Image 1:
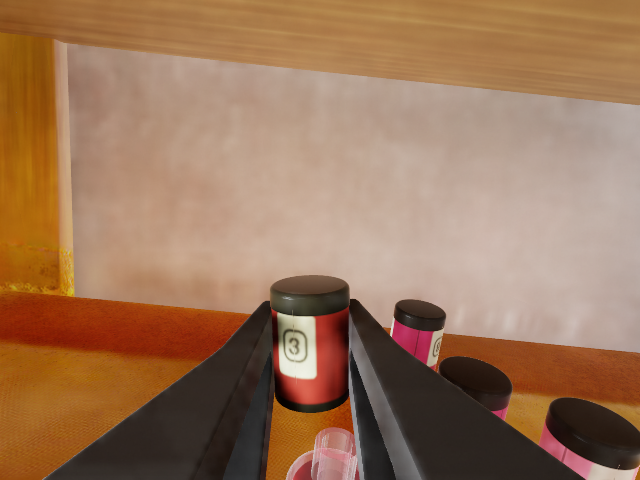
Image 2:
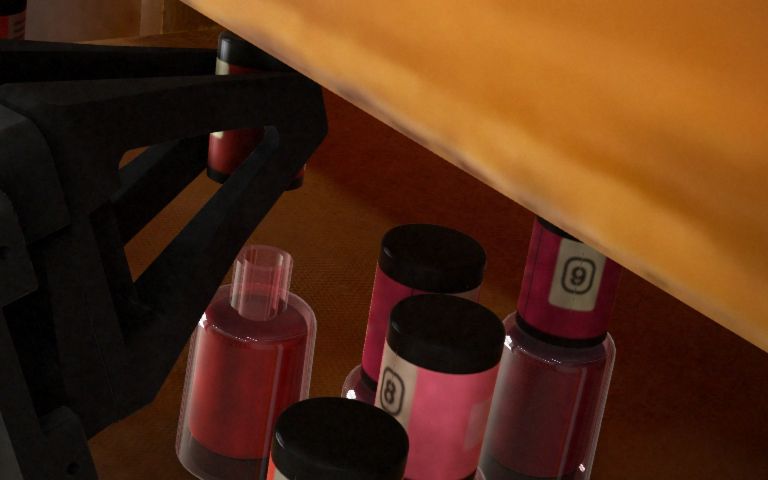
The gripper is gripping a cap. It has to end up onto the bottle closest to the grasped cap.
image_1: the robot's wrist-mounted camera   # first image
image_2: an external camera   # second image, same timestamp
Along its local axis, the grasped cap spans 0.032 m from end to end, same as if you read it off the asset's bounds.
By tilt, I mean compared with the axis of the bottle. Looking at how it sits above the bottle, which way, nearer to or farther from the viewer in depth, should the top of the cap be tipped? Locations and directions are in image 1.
Toward the viewer
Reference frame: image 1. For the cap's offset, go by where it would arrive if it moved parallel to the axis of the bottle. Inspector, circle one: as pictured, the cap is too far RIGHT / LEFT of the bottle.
Left
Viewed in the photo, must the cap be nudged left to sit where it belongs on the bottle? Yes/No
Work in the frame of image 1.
No
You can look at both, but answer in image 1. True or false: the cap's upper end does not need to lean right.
false
